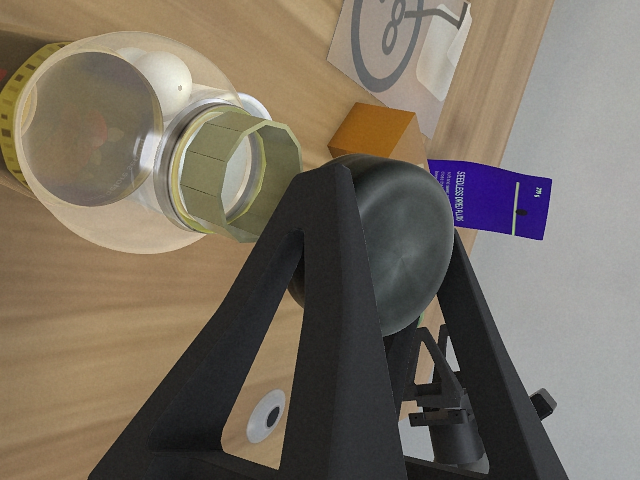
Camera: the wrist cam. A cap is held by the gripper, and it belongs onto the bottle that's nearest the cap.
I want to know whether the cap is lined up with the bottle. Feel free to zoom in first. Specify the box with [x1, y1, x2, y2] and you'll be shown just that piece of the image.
[160, 50, 480, 370]
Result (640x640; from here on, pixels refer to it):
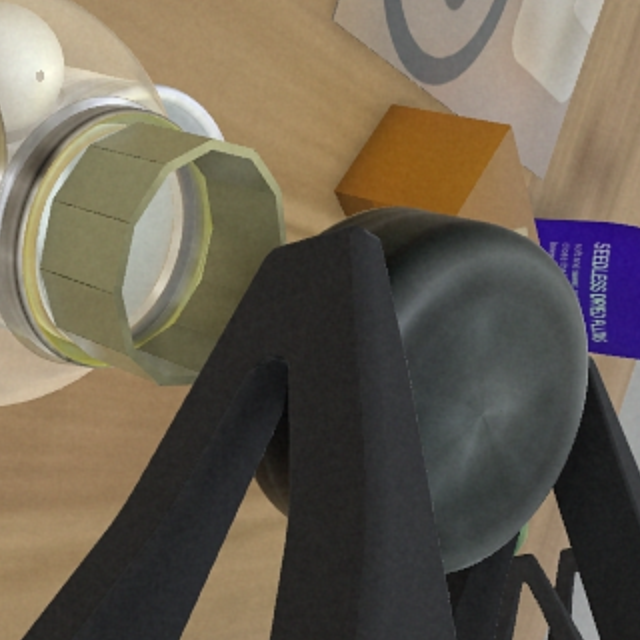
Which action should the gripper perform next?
Tilt the cap's back end 18 degrees away from the viewer, pivoting on its leading end. Shift the cap 6.6 mm toward the top of the picture and 1.0 mm away from the viewer. Then push it straight on.
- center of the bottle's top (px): [208, 267]
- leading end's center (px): [377, 374]
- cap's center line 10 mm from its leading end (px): [432, 395]
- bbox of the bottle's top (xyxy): [115, 140, 285, 386]
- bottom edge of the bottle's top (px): [169, 387]
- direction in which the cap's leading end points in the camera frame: [-0.60, -0.24, 0.76]
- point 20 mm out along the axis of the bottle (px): [322, 302]
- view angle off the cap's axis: 43 degrees
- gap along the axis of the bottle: 31.6 mm
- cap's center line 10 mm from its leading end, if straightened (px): [447, 399]
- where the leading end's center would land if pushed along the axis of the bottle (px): [189, 310]
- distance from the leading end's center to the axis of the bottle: 6.6 mm
